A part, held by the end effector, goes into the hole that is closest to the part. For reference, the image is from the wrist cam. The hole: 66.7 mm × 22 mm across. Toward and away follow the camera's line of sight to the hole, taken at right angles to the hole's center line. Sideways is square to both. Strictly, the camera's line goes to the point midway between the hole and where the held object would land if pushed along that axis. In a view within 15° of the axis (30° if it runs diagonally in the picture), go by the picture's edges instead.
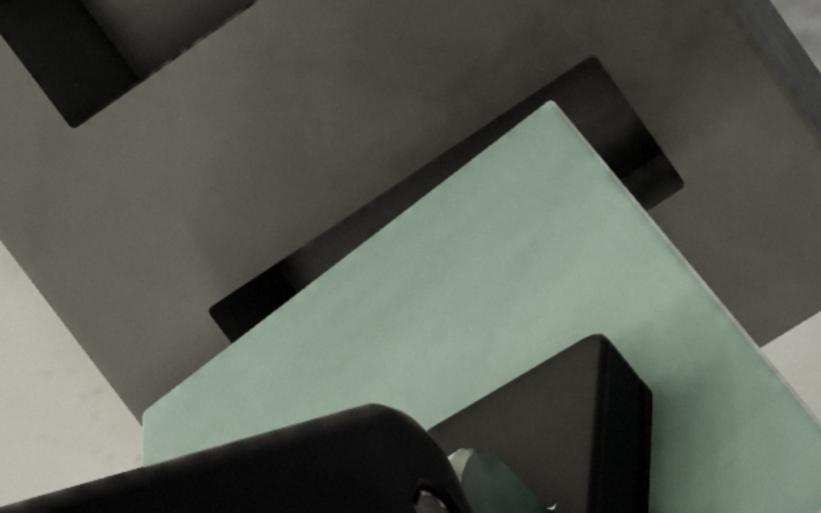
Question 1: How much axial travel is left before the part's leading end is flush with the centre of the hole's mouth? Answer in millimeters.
19.4 mm

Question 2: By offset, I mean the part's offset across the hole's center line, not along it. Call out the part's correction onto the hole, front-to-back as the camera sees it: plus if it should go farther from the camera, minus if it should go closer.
-2.6 mm

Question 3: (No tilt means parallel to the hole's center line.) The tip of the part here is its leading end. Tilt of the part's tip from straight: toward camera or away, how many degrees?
Away, 11°

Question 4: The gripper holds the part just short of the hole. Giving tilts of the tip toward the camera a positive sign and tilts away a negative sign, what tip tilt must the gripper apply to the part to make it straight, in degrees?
+11°

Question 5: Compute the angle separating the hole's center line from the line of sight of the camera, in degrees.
22 deg

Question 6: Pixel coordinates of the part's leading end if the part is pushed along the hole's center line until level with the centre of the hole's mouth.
[424, 259]

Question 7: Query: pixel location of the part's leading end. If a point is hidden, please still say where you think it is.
[395, 310]

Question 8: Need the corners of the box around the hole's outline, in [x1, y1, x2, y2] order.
[206, 53, 687, 433]

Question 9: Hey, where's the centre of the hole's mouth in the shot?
[442, 249]

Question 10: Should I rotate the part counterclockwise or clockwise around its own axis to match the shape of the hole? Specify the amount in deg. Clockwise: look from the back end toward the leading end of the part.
clockwise, 1 deg

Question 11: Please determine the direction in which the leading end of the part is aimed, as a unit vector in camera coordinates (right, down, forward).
[-0.22, -0.17, 0.96]

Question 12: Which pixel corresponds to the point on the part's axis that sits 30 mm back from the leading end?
[423, 396]

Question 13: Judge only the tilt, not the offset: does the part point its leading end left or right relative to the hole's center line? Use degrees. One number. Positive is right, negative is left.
-15

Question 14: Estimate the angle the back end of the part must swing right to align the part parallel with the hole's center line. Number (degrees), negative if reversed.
-15
